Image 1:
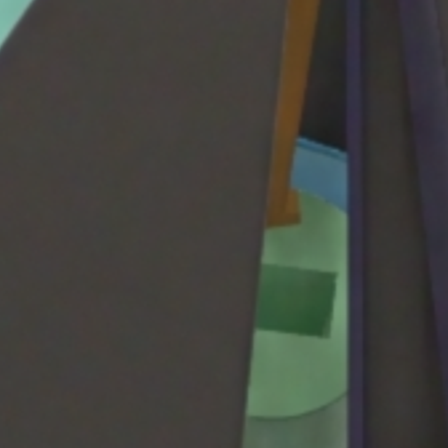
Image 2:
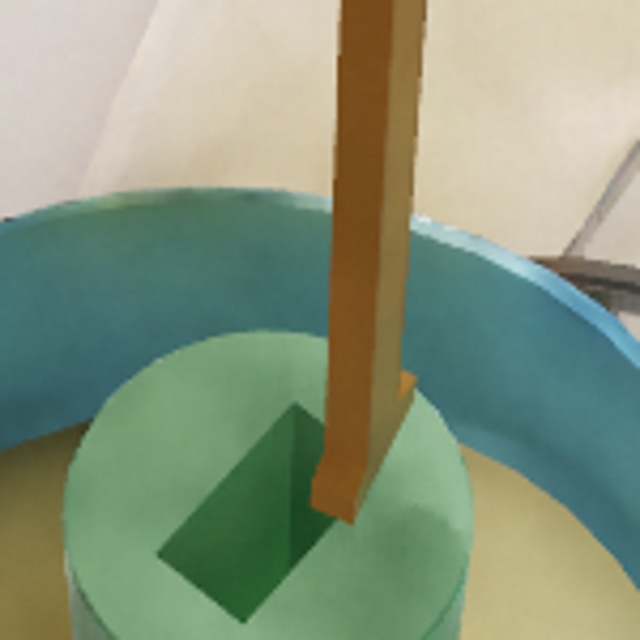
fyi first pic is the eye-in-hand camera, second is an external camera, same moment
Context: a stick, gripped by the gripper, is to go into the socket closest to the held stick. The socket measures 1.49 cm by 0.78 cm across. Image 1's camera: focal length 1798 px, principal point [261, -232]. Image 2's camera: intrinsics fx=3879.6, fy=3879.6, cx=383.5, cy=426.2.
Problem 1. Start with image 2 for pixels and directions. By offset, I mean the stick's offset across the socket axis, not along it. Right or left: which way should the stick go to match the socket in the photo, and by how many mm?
Left, 6 mm
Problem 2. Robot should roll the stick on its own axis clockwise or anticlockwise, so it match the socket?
clockwise
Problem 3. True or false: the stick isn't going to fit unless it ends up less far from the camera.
False
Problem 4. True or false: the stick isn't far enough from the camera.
True
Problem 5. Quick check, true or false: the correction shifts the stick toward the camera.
False
